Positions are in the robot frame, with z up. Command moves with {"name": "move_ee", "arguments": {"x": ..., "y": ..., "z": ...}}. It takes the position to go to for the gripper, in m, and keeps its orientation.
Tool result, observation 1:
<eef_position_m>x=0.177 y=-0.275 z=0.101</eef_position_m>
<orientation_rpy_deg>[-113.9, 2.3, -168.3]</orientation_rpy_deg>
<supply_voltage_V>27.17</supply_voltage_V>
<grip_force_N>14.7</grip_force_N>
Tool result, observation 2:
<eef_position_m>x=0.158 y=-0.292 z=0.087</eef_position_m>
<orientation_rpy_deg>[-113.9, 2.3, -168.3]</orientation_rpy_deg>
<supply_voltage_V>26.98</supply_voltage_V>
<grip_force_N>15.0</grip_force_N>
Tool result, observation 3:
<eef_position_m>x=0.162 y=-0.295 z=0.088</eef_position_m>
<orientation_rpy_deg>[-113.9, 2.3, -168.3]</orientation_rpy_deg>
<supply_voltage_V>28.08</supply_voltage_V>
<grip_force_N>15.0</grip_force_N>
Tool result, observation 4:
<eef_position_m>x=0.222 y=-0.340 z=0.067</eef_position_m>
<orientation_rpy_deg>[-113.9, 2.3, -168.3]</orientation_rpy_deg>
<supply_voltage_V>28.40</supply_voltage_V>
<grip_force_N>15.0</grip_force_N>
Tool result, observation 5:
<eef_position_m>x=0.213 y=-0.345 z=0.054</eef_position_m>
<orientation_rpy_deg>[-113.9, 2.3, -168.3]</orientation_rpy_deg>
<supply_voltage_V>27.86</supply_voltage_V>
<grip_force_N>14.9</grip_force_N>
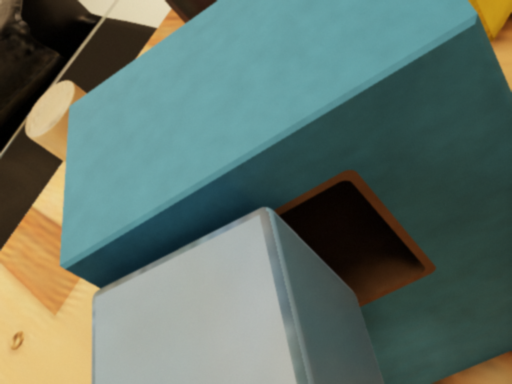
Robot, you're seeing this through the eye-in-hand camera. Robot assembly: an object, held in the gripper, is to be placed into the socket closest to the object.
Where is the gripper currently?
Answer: x=0.213 y=-0.345 z=0.054
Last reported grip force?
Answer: 14.9 N
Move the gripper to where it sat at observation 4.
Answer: {"name": "move_ee", "arguments": {"x": 0.222, "y": -0.340, "z": 0.067}}
